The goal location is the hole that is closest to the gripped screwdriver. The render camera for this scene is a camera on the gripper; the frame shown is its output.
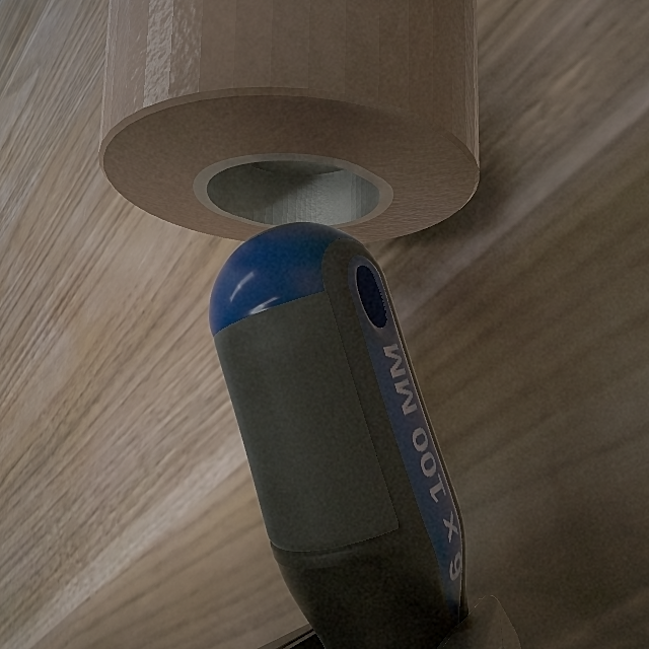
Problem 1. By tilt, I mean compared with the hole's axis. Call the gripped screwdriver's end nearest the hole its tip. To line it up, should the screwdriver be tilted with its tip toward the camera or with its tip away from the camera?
Tilt it 3.2° with its tip toward the camera.
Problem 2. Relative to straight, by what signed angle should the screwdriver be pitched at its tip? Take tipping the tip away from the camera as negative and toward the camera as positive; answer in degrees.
+3.2°
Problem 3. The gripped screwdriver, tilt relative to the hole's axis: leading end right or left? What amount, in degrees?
left, 18.0°
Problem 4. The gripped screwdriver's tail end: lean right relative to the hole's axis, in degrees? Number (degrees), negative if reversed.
18.0
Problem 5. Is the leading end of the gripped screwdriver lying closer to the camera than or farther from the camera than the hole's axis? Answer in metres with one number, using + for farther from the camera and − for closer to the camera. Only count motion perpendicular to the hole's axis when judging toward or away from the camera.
-0.004
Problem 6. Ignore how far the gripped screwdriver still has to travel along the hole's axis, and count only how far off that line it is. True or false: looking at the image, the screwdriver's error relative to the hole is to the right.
False
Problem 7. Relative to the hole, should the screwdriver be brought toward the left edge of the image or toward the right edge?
It should be brought toward the right edge.
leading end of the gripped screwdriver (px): (277, 235)
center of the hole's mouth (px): (294, 200)
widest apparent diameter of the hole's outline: 173 px
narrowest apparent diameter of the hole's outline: 66 px
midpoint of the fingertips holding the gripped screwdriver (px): (426, 615)
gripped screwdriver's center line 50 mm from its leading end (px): (356, 493)
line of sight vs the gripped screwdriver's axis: 70.9°
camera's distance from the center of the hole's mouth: 9.3 cm
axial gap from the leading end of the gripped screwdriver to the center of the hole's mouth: 0.009 m
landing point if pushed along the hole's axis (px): (279, 192)
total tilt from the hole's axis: 18.3°
